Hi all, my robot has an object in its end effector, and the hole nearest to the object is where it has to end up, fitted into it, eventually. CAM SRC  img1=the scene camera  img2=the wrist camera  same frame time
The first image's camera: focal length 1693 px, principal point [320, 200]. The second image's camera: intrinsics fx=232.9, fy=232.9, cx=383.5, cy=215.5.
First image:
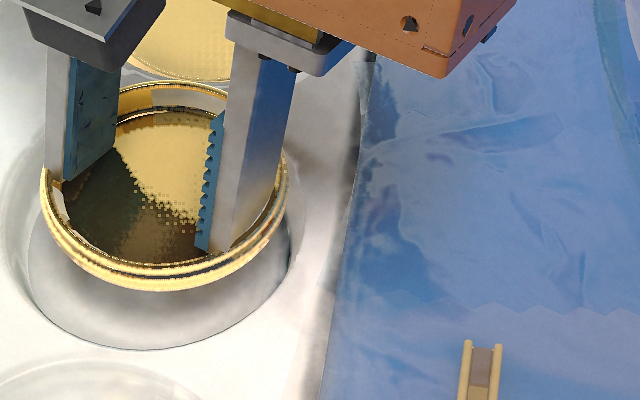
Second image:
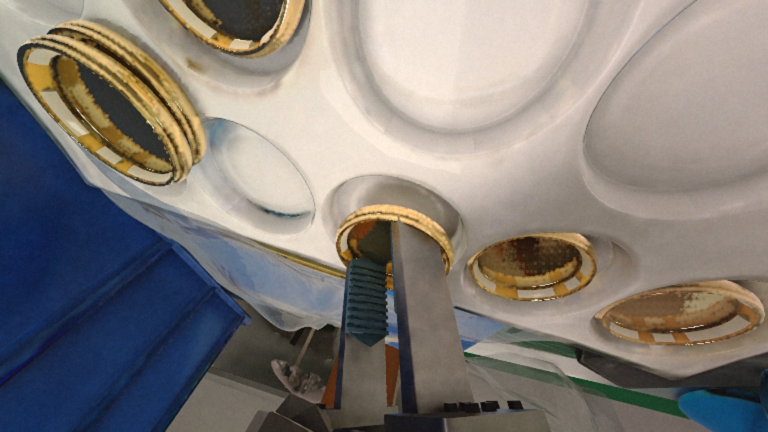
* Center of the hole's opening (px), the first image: [151, 213]
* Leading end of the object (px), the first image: [166, 194]
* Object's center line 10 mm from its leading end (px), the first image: [163, 172]
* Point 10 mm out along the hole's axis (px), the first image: [149, 192]
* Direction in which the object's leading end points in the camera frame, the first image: [0.00, 0.60, 0.80]
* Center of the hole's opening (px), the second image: [390, 235]
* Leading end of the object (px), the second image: [394, 246]
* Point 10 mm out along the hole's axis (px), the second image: [386, 248]
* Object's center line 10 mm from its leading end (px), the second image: [390, 259]
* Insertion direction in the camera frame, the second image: [0.25, -0.66, 0.71]
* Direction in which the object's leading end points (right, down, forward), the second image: [0.23, -0.66, 0.71]
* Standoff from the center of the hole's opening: 3.8 mm
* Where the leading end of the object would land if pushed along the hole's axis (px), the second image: [395, 241]
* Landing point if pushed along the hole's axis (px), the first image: [167, 202]
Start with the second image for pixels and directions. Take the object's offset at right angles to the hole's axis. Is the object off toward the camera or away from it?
away
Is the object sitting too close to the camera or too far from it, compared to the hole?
Too far
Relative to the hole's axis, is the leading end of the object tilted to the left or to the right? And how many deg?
Left, 1°
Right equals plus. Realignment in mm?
-4.2 mm
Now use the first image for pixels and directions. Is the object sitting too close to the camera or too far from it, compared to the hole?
Too far
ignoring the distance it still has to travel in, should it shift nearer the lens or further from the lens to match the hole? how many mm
nearer the lens, 3.1 mm
